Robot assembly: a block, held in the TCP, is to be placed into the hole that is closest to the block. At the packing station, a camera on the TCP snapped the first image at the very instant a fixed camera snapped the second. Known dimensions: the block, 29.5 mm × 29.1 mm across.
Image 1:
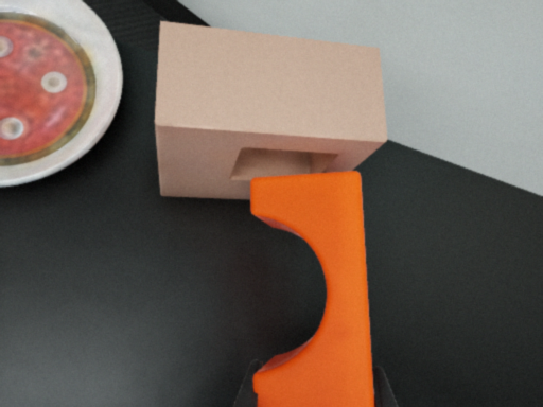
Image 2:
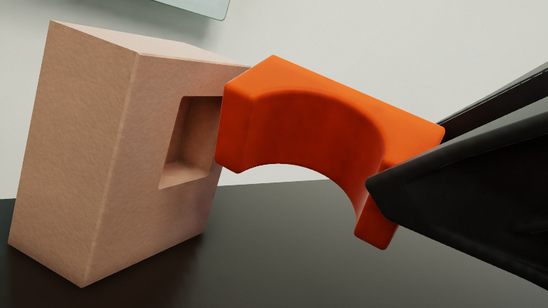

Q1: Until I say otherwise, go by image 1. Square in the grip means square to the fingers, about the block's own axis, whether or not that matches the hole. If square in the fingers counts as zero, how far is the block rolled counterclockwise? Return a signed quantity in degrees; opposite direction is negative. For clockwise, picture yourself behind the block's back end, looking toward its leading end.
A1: +6
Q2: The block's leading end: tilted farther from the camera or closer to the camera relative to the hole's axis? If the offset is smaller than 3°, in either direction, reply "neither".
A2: Closer
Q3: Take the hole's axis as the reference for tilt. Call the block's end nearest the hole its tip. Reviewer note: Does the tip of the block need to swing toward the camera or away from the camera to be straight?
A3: The tip needs to swing 5° away from the camera.
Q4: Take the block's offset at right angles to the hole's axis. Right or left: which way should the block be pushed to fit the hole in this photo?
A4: It should be pushed to the left.
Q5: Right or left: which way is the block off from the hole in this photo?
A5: It's off to the right.
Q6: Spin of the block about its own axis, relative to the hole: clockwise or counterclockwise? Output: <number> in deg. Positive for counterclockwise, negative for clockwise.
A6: +23
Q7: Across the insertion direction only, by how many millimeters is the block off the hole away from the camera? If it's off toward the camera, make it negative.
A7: -13.1 mm
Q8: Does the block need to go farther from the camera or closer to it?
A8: Farther from the camera, by 13.1 mm.
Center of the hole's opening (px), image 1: (280, 167)
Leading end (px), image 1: (309, 184)
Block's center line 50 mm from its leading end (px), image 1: (316, 364)
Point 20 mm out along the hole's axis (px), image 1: (281, 227)
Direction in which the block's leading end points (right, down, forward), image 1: [-0.02, -0.98, 0.18]
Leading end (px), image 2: (242, 106)
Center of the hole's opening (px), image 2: (196, 140)
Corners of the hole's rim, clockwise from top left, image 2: (181, 95), (230, 96), (208, 176), (157, 190)
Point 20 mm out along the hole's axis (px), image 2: (248, 162)
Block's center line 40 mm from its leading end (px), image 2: (353, 159)
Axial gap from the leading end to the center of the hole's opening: 10.3 mm
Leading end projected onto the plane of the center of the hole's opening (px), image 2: (216, 96)
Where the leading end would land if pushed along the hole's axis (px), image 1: (308, 151)
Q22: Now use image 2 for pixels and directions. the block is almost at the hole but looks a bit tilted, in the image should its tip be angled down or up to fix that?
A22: its tip should be angled down.
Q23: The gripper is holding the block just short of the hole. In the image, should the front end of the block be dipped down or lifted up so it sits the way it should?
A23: down
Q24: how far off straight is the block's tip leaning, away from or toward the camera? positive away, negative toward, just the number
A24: -2°
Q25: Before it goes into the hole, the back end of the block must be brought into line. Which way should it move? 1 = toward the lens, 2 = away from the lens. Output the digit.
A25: 1
